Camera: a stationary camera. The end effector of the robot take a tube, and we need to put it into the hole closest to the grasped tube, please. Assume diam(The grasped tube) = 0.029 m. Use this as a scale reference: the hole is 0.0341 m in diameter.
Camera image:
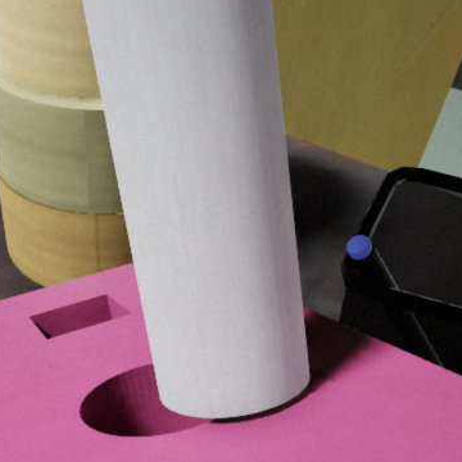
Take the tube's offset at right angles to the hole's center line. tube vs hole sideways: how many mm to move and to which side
14.0 mm, left

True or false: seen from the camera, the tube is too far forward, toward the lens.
True
